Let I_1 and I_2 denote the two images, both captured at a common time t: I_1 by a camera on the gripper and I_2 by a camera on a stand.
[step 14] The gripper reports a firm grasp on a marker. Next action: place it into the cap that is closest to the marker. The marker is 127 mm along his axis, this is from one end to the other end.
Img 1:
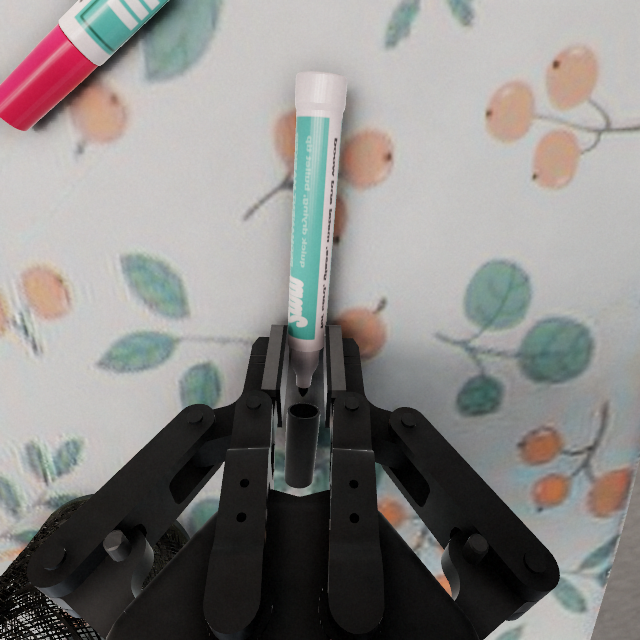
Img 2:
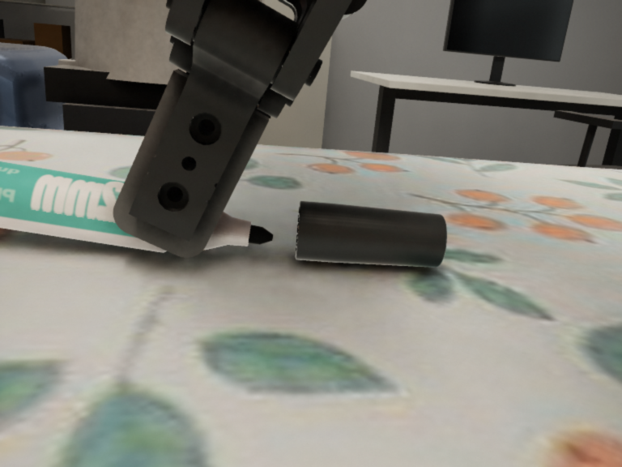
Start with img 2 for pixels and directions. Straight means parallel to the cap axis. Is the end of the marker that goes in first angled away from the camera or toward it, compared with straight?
away

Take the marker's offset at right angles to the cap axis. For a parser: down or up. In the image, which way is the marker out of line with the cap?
down

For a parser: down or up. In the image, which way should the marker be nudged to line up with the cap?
up

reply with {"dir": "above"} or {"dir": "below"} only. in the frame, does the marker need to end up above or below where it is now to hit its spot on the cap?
{"dir": "above"}

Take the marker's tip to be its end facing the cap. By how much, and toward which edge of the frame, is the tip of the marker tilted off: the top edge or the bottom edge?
5° toward the bottom edge

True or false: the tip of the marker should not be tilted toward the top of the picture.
False
